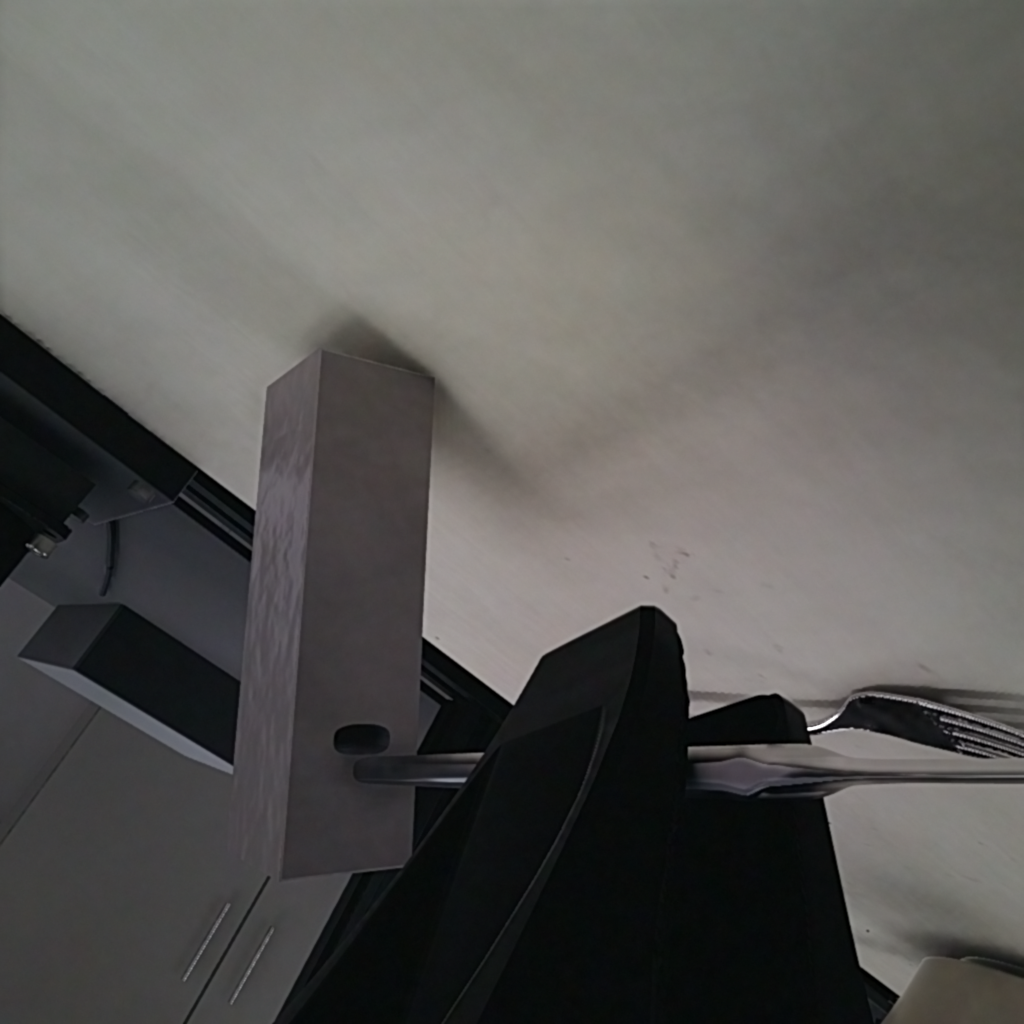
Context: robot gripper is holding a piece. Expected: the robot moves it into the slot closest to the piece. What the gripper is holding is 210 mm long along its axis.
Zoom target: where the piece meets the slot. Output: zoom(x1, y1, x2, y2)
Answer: zoom(300, 700, 490, 890)
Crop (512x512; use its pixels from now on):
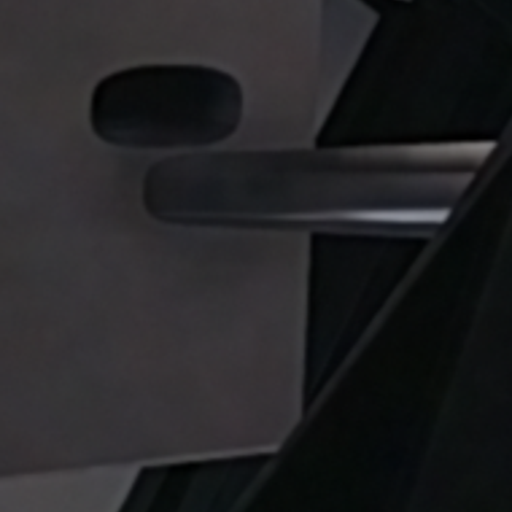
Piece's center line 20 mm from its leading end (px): (299, 187)
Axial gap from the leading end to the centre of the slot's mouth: 0.4 cm
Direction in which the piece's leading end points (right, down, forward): [-0.47, 0.26, 0.84]
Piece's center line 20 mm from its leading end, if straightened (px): (333, 220)

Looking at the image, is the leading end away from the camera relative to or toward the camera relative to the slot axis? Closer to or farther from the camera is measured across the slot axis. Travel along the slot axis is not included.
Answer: Away
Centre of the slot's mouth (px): (168, 106)
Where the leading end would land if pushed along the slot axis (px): (174, 182)
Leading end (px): (198, 188)
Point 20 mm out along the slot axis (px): (296, 128)

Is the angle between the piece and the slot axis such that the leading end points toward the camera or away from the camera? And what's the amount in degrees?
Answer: Away, 8 deg

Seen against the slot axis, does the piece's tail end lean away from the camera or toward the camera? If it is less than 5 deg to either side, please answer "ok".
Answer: Toward
